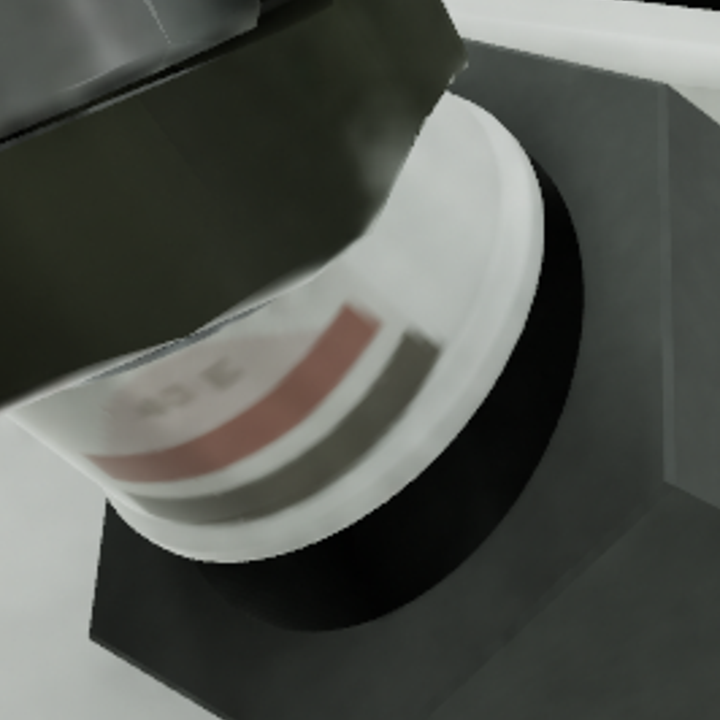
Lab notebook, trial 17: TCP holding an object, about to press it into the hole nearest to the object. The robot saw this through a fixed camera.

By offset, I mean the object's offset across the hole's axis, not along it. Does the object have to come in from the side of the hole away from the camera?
Yes
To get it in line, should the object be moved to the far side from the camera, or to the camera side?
To the camera side, 3 mm.
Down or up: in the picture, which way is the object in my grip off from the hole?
up
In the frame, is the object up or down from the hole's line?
It's up from the line in the frame.
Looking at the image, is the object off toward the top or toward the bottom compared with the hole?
It's off toward the top of the image.
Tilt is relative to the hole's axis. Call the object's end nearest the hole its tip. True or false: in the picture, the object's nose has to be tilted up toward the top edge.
True
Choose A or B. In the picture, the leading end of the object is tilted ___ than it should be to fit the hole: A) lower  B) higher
A
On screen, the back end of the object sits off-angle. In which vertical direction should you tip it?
Down
